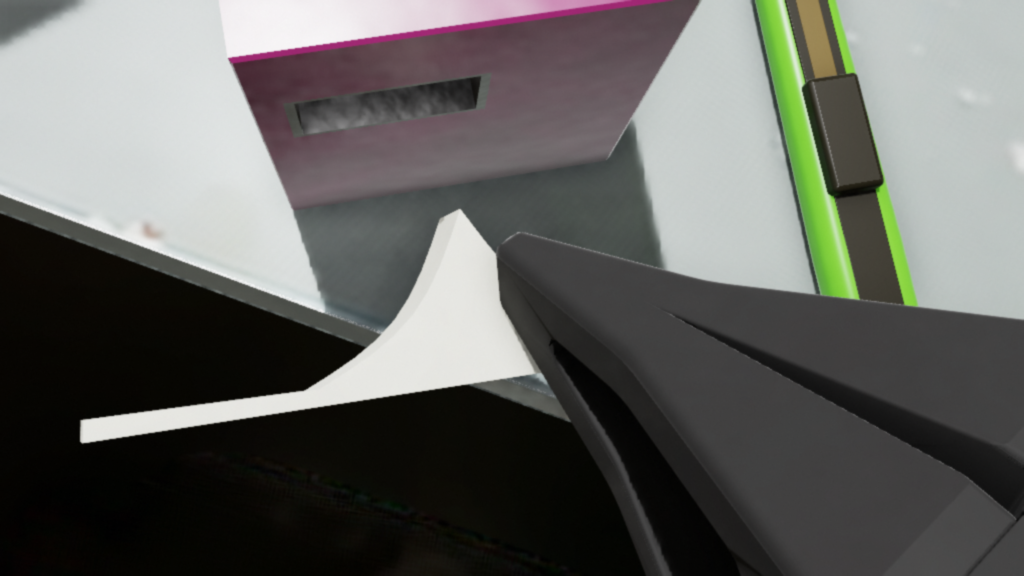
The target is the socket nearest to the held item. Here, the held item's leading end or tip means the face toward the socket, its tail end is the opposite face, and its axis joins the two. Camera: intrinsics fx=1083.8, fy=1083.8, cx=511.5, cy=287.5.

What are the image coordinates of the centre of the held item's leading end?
(450,213)

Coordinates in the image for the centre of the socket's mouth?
(389,106)

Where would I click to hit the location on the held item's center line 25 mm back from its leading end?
(472,375)

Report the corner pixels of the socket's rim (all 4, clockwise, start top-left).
(293,103), (481,76), (475,108), (303,134)

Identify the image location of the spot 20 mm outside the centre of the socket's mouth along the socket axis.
(413,240)

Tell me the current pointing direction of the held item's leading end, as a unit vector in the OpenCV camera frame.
[-0.14, -0.99, 0.05]

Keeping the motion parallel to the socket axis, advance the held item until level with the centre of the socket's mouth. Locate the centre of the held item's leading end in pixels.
(434,129)

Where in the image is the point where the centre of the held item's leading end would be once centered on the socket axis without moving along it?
(406,198)

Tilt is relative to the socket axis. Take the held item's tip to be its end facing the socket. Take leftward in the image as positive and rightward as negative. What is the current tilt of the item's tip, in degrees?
-3°

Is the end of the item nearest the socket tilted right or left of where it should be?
right

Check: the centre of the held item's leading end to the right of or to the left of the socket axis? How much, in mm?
right, 6.0 mm

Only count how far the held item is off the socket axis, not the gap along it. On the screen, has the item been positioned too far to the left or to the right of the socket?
It has been positioned too far to the right.

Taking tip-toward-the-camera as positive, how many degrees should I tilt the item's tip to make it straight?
-6 degrees

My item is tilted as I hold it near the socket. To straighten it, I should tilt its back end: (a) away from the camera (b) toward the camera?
b

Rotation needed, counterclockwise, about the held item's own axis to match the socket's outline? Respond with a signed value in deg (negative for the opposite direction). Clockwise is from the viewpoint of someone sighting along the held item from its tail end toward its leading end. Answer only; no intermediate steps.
17

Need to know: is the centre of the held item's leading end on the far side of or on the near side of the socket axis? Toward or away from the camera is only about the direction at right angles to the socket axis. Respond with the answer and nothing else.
far side
